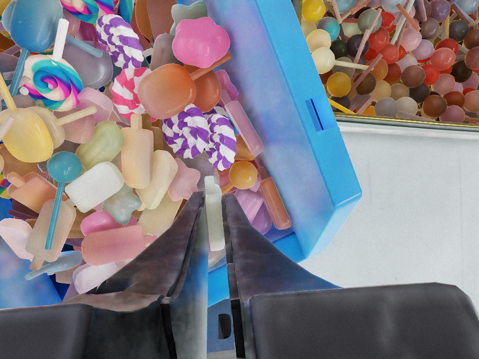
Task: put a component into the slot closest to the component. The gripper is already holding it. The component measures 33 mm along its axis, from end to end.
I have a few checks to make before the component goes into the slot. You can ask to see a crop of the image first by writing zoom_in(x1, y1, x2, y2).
zoom_in(70, 90, 330, 350)
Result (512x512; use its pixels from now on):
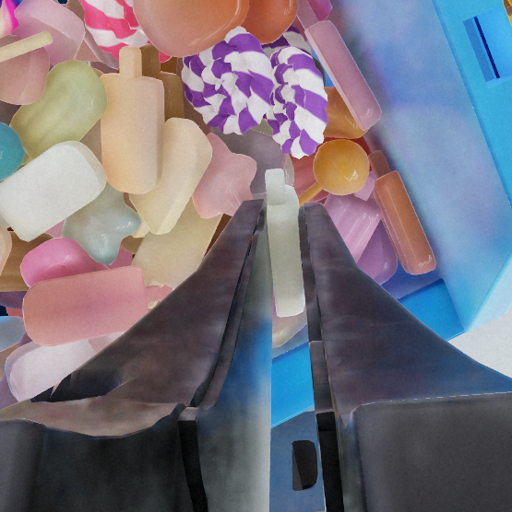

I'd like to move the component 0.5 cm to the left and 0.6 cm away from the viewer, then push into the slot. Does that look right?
No. Tilt the component's back end 4.8 degrees to the left, pivoting on its leading end. Then make that move, and guide it straight in.

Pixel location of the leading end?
(291, 303)

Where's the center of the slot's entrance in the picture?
(304, 463)

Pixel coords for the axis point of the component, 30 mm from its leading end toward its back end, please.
(280, 183)

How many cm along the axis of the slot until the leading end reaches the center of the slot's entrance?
6.0 cm

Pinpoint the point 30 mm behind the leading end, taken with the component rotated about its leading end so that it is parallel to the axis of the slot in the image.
(267, 186)

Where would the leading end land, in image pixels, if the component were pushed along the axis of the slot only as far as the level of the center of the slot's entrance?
(326, 478)
